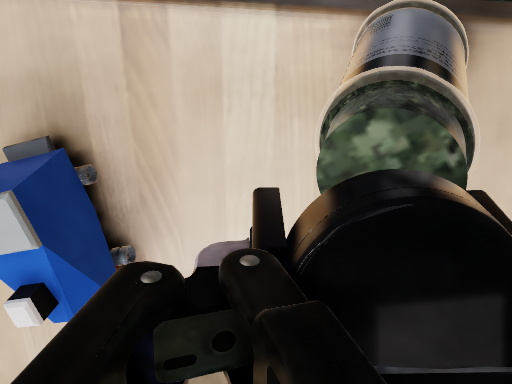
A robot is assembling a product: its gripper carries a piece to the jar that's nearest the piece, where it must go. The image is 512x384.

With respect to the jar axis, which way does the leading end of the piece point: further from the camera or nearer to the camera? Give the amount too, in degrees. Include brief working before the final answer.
Leading end at (389, 275)
10 mm back along its center line: (398, 296)
If it were straight, that would be at (385, 303)
The difference has a component of 8.0 px nearer to the camera
At about 3.76 px/mm, that's 8.0 / 3.76 = 2.1 mm
Its back end leans asin(2.1 / 10) = 12° that way, so its leading end points further from the camera
Final answer: further, 12°
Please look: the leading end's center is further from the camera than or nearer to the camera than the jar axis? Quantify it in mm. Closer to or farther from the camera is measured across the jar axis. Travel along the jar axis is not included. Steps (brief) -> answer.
Leading end at (389, 275), jar at (389, 177)
Gap along the axis ≈ 41.0 mm
Pushed straight on, it lands at (400, 188)
Its miss has a component of 9.0 px further from the camera
Scale that way ≈ 3.15 px/mm
Offset = 9.0 / 3.15 = 2.9 mm
Final answer: further, 2.9 mm
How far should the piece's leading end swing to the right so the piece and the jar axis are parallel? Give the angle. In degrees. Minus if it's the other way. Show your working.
Leading end at (389, 275)
10 mm back along its center line: (398, 296)
If it were straight, that would be at (385, 303)
The difference has a component of 11.9 px to the right
At about 4.93 px/mm, that's 11.9 / 4.93 = 2.4 mm
Its back end leans asin(2.4 / 10) = 14° that way, so its leading end points to the left
Final answer: 14
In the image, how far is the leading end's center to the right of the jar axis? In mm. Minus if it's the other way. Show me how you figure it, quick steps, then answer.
Leading end at (389, 275), jar at (389, 177)
Gap along the axis ≈ 41.0 mm
Pushed straight on, it lands at (400, 188)
Its miss has a component of 12.3 px to the right
Scale that way ≈ 3.66 px/mm
Offset = 12.3 / 3.66 = 3.4 mm
Final answer: 3.4
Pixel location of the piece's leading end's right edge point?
(499, 282)
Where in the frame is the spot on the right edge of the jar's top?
(466, 187)
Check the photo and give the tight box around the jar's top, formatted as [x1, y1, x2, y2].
[316, 107, 468, 240]
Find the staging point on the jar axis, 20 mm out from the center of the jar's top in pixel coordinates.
(383, 214)
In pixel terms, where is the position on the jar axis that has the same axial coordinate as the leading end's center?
(375, 262)
